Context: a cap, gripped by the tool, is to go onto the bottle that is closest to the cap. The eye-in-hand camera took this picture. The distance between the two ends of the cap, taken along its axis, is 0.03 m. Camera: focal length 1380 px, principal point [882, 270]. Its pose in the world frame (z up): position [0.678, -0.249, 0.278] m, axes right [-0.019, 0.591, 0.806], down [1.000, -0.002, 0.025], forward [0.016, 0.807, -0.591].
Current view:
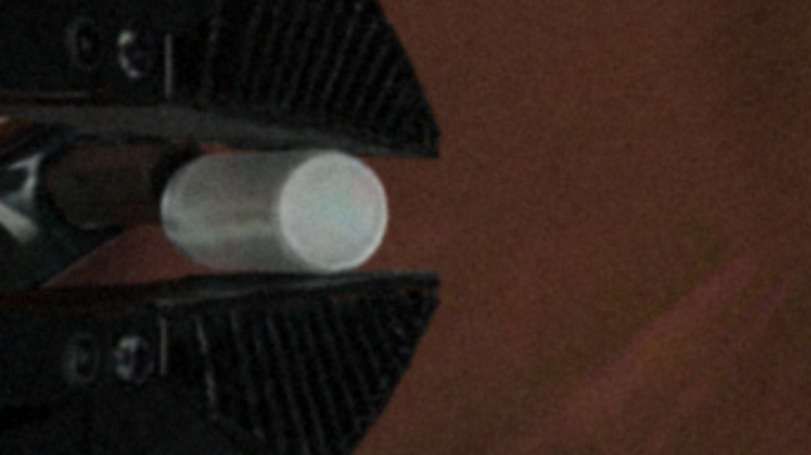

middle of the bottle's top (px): [181, 183]
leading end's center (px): [221, 211]
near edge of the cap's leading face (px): [161, 212]
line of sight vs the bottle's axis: 27°
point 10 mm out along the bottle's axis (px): [218, 182]
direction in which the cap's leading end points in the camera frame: [-0.78, -0.03, 0.63]
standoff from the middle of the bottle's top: 7 mm
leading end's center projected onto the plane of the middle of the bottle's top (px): [196, 211]
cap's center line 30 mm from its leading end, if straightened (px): [345, 211]

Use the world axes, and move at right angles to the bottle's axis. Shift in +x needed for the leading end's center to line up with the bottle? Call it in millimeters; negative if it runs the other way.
-4

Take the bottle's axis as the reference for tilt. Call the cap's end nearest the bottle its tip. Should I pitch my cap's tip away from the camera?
No.

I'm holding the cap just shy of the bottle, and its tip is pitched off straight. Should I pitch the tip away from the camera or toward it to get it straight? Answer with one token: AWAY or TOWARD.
TOWARD

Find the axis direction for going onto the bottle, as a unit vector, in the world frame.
[0.00, 0.00, -1.00]

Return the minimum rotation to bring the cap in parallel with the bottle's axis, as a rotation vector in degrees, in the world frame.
[-3, 0, 0]

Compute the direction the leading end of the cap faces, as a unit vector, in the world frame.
[0.00, 0.05, -1.00]

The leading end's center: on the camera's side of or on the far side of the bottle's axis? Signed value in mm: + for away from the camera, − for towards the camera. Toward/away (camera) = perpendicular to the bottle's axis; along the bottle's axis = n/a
2

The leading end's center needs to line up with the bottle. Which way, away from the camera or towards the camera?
towards
